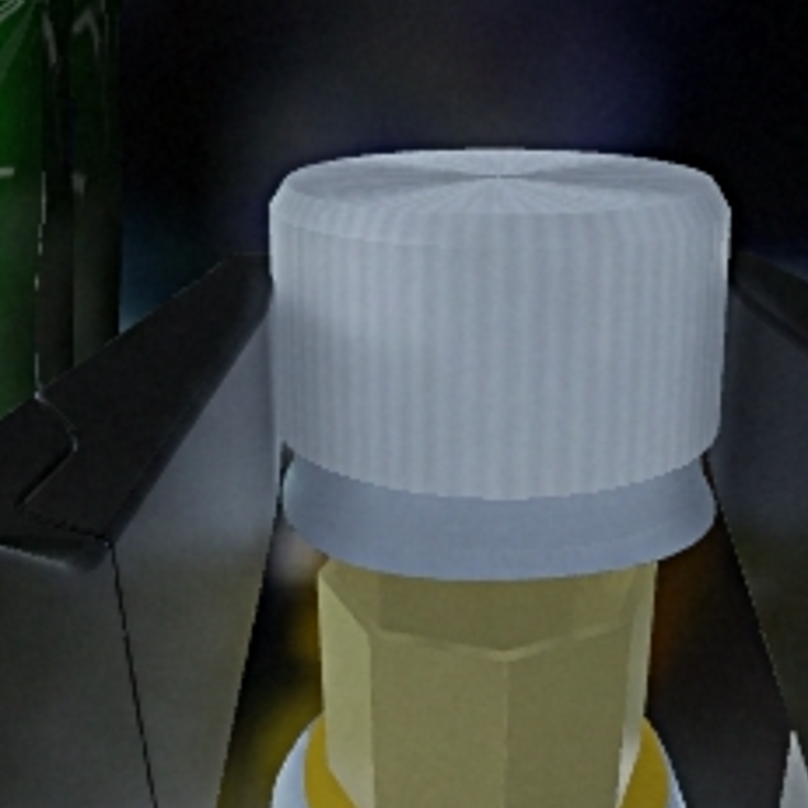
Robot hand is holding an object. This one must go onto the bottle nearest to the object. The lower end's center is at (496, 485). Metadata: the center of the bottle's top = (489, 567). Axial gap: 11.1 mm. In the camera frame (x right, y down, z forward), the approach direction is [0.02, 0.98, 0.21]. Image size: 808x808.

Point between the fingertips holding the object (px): (469, 311)
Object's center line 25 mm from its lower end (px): (500, 194)
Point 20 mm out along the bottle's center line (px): (491, 365)
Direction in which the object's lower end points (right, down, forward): [0.01, 0.99, 0.14]
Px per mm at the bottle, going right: 10.9
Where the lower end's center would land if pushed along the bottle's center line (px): (494, 597)

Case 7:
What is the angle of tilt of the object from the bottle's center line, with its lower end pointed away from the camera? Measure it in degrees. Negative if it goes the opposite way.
-4

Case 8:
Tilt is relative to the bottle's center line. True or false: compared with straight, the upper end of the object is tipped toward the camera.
False

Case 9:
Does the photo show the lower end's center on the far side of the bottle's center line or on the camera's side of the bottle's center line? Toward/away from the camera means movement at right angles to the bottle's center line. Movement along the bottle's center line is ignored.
Camera's side

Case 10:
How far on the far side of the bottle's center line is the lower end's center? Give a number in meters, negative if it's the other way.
-0.0053
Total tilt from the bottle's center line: 4 deg
